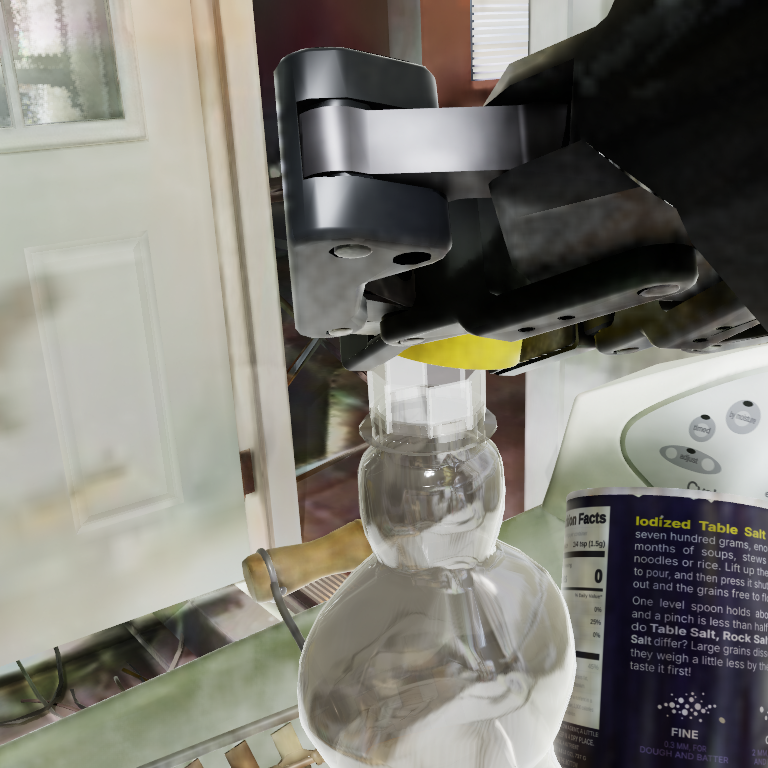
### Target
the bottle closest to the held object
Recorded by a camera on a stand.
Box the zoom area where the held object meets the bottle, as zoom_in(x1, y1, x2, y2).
zoom_in(350, 270, 610, 530)
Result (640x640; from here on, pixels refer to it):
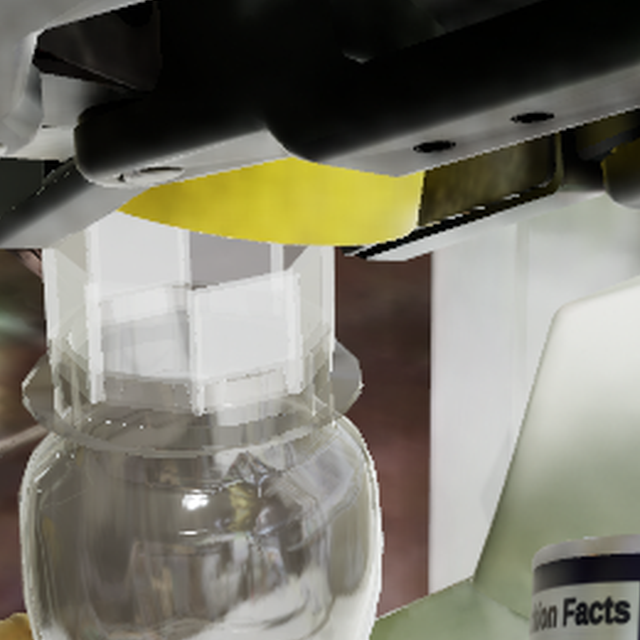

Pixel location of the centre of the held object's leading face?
[241, 200]

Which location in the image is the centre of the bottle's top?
[186, 240]

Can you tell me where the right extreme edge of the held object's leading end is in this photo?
[415, 223]

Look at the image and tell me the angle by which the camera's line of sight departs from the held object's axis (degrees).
78

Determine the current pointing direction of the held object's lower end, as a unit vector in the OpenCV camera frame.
[-0.12, 0.96, 0.25]

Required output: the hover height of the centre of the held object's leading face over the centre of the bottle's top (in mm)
5

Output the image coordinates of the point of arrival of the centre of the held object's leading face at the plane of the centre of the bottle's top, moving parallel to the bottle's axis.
[242, 246]

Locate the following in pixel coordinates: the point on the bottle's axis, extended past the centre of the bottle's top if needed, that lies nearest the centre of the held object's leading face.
[185, 195]

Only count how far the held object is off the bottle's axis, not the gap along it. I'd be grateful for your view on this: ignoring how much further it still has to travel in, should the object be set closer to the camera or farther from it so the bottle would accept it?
farther

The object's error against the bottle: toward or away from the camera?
Toward

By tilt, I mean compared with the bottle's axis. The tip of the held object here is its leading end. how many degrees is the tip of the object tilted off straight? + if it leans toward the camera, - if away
+6°

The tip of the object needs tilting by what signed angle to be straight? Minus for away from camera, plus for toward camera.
-6°

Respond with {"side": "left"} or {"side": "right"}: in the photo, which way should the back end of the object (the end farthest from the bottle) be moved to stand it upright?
{"side": "left"}
